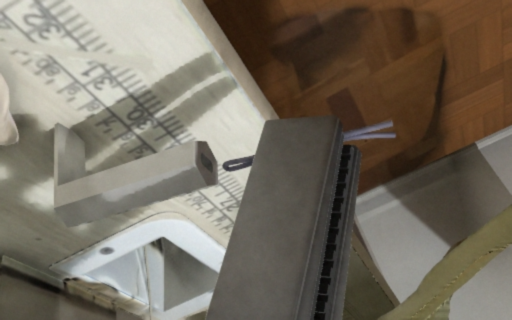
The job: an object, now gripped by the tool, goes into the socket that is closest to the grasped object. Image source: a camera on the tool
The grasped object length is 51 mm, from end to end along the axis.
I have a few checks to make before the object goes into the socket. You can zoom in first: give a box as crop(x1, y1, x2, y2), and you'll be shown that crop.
crop(170, 120, 270, 220)
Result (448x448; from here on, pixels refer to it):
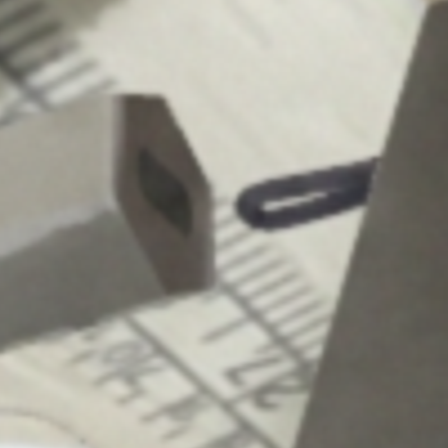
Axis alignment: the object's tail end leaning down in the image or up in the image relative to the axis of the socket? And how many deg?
Down, 2°
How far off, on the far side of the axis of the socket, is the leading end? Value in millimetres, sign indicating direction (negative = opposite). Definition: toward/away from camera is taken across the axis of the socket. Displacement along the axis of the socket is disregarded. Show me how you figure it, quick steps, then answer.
Leading end at (238, 215), socket at (165, 192)
Gap along the axis ≈ 3.9 mm
Pushed straight in, it lands at (186, 231)
Its miss has a component of 8.6 px away from the camera
Scale that way ≈ 6.11 px/mm
Offset = 8.6 / 6.11 = 1.4 mm
So: 1.4
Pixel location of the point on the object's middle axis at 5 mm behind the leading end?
(303, 198)
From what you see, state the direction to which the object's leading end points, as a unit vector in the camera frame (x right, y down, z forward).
[-0.88, 0.22, 0.43]
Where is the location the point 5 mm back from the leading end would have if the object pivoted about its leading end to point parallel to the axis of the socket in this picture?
(306, 194)
